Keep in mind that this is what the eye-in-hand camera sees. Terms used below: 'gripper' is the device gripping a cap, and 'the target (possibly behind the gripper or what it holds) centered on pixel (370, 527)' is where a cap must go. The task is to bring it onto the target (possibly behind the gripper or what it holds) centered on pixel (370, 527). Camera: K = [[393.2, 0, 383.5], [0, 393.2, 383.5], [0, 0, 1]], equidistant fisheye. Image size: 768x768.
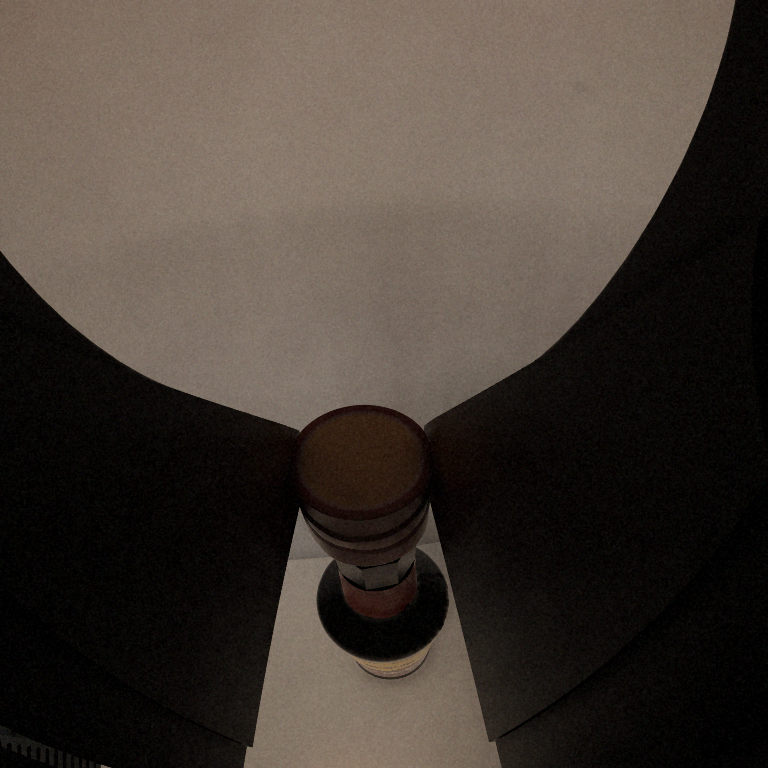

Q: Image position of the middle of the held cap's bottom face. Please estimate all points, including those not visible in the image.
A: (367, 513)

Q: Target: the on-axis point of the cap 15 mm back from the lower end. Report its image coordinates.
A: (362, 480)

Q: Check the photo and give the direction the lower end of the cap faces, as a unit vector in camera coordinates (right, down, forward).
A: [0.04, 0.76, 0.65]

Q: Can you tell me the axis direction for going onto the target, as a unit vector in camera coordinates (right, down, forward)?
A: [0.04, 0.72, 0.69]

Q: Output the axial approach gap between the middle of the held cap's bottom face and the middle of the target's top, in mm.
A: 14.4 mm

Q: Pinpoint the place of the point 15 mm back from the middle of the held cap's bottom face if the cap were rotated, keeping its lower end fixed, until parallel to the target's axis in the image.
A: (362, 483)

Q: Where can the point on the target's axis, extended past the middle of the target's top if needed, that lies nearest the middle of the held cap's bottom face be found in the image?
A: (367, 504)

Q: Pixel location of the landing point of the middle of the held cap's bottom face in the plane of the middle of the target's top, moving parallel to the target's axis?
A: (371, 535)

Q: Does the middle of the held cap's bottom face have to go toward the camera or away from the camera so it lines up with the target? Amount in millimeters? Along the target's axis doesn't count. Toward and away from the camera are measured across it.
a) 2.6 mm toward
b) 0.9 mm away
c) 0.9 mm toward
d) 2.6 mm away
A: d

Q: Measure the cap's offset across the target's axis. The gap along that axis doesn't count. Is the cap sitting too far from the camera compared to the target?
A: No

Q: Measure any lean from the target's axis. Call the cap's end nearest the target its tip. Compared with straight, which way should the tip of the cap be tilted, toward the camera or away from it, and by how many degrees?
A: Away from the camera, 3°

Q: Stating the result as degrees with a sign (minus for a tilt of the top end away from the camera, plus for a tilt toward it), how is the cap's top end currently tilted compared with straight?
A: -3°
